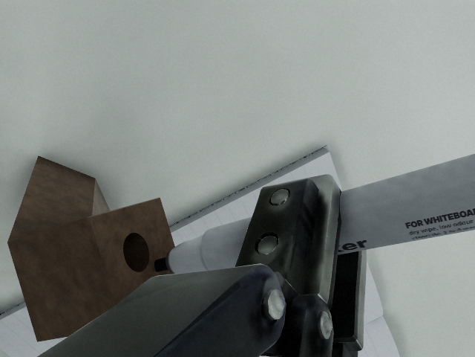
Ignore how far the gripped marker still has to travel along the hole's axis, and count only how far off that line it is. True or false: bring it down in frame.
False

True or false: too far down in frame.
True

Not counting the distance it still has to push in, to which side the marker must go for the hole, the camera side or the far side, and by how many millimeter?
To the camera side, 8 mm.

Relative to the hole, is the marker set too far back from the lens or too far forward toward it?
Too far back from the lens, 8 mm.

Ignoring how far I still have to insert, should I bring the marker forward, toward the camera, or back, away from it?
I should bring it forward.

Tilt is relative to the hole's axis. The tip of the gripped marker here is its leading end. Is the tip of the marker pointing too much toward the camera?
No
